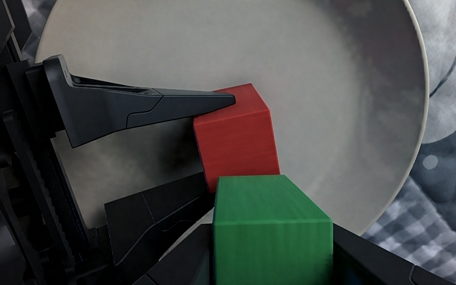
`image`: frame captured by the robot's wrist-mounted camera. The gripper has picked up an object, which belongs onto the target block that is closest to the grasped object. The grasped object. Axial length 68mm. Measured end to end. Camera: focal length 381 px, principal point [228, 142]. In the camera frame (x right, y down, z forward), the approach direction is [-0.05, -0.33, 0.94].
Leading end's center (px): [252, 209]
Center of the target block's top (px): [238, 153]
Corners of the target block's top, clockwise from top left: [191, 124], [270, 108], [281, 179], [208, 194]
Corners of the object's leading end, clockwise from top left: [217, 176], [286, 174], [287, 242], [219, 244]
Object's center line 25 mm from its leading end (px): [257, 227]
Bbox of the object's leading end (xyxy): [217, 174, 287, 244]
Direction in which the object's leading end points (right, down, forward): [-0.01, -0.07, 1.00]
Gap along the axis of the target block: 10.7 mm
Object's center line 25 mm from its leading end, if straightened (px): [260, 245]
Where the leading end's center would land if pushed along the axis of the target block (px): [249, 197]

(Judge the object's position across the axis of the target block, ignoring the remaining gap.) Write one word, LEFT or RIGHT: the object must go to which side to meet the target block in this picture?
LEFT

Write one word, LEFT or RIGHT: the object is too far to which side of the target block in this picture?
RIGHT

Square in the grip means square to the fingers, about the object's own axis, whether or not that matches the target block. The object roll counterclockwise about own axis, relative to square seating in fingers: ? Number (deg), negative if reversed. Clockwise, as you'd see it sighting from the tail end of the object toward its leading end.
-1

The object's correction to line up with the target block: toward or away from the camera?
Toward

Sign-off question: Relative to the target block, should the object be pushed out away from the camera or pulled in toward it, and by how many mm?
In toward the camera, 21.3 mm

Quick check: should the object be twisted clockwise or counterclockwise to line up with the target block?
counterclockwise

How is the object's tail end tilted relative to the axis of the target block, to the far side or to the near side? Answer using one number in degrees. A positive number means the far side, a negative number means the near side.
-16

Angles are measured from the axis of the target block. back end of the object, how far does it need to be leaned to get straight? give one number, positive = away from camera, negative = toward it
+16°
